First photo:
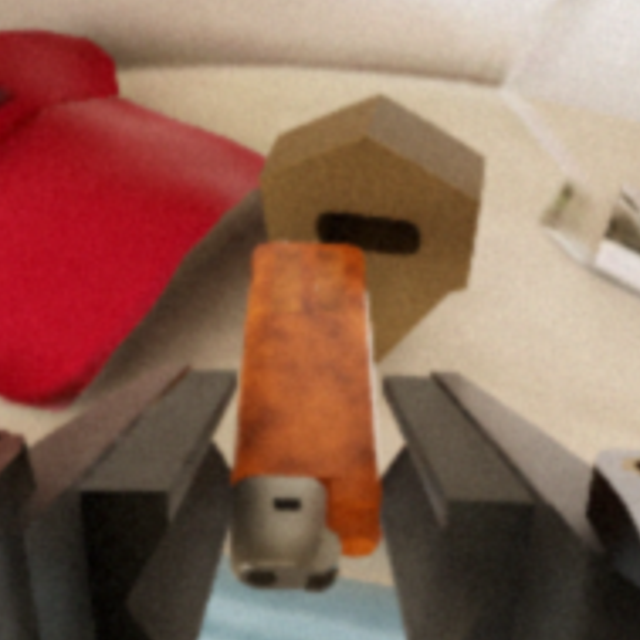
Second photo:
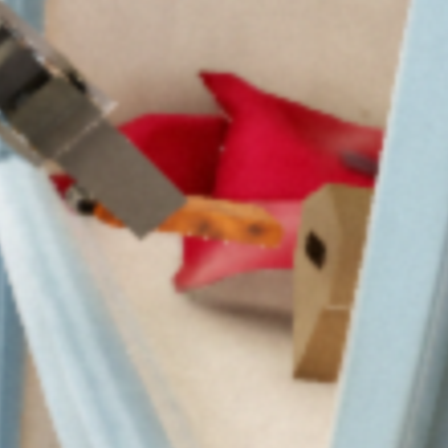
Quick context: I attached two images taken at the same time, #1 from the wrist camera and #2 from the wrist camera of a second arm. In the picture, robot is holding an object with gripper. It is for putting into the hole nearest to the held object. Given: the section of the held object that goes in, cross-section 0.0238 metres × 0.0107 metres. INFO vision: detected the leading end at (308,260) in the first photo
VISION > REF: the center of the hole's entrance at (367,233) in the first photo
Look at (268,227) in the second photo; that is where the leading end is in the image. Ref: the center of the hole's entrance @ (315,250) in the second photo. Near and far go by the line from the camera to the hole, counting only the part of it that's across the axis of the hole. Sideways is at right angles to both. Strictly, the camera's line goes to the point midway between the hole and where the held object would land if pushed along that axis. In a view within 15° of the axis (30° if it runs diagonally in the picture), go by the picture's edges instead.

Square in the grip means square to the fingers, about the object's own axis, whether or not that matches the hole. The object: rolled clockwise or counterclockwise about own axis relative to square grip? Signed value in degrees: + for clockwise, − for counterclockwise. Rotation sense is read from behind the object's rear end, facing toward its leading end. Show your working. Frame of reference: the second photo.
Across its leading end, its midline runs from (264,239) to (273,215)
Square in the fingers, that would run from (264,239) to (272,215)
So it's rolled about 1° clockwise
Answer: 1
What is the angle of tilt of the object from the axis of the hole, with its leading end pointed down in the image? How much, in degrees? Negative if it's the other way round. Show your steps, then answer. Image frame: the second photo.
Leading end at (268,227)
50 mm back along its center line: (146,209)
If it were straight, that would be at (134,217)
The difference has a component of 7.8 px up in the image
At about 2.53 px/mm, that's 7.8 / 2.53 = 3.1 mm
Its rear end leans asin(3.1 / 50) = 4° that way, so its leading end points down in the image
Answer: 4
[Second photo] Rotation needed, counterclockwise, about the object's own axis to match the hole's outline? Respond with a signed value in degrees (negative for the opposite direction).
5
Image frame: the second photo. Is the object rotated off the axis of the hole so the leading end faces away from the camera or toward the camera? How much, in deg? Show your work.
If it were straight, the object would be seen about 74° from end-on
It's seen about 60° from end-on
Its rear end leans 74 - 60 = 14° toward the camera, so its leading end points away from the camera
Answer: Away, 14°
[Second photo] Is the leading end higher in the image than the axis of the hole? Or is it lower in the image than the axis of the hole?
Higher
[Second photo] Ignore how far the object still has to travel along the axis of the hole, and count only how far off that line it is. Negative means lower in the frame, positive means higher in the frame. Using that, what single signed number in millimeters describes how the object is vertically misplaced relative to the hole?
+7.2 mm
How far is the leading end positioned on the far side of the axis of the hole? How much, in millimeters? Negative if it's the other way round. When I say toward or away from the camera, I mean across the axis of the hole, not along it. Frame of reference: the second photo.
8.5
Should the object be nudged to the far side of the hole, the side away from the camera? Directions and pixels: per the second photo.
No
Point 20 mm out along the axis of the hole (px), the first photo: (352,293)
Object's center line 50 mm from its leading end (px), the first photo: (306,436)
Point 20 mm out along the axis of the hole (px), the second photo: (262,244)
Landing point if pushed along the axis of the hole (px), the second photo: (309,231)
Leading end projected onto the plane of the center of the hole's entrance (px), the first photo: (323,215)
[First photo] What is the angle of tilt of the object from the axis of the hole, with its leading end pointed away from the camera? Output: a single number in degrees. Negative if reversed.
10
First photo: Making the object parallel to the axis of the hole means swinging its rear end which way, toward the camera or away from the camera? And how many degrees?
Away, 10°
